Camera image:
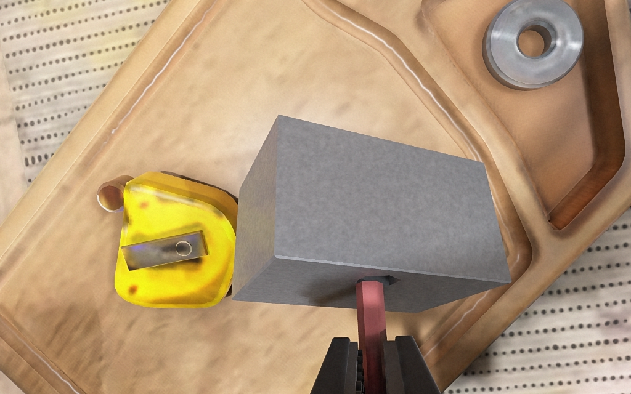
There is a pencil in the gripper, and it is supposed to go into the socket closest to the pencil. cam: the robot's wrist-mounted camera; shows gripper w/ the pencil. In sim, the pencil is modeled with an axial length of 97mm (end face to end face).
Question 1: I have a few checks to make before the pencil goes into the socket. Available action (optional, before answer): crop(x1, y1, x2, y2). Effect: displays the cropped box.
crop(280, 234, 440, 394)
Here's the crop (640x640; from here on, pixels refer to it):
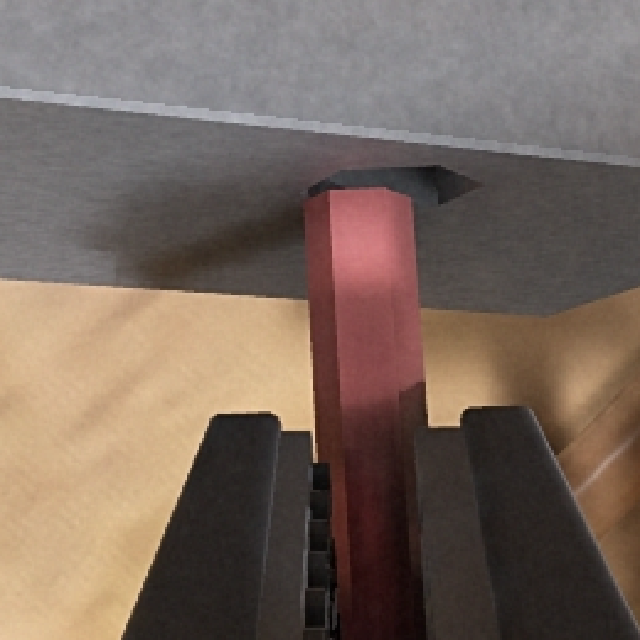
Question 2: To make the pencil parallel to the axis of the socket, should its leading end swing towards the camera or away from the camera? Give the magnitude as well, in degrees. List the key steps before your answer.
Leading end at (357,200)
20 mm back along its center line: (376,501)
If it were straight, that would be at (380,501)
The difference has a component of 0.5 px away from the camera
At about 1.4 px/mm, that's 0.5 / 1.4 = 0.4 mm
Its rear end leans asin(0.4 / 20) = 1° that way, so its leading end points towards the camera
=> 1 degree away
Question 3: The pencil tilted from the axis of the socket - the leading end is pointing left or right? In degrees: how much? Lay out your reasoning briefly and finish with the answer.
Leading end at (357,200)
20 mm back along its center line: (376,501)
If it were straight, that would be at (380,501)
The difference has a component of 3.8 px left
At about 15.32 px/mm, that's 3.8 / 15.32 = 0.2 mm
Its rear end leans asin(0.2 / 20) = 1° that way, so its leading end points right
=> 1 degree right
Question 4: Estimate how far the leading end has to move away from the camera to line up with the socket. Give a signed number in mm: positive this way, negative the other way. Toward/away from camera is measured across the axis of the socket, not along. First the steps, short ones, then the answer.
Leading end at (357,200), socket at (391,188)
Gap along the axis ≈ 0.1 mm
Pushed straight in, it lands at (357,198)
Its miss has a component of 8.2 px away from the camera
Scale that way ≈ 3.65 px/mm
Offset = 8.2 / 3.65 = 2.2 mm
=> -2.2
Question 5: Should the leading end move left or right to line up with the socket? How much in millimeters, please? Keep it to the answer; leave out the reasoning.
2.5 mm right
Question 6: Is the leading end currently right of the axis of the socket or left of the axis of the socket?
Left
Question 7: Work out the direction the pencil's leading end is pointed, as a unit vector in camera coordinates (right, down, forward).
[-0.01, -0.90, 0.43]
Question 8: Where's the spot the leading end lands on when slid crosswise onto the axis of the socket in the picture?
(391,189)
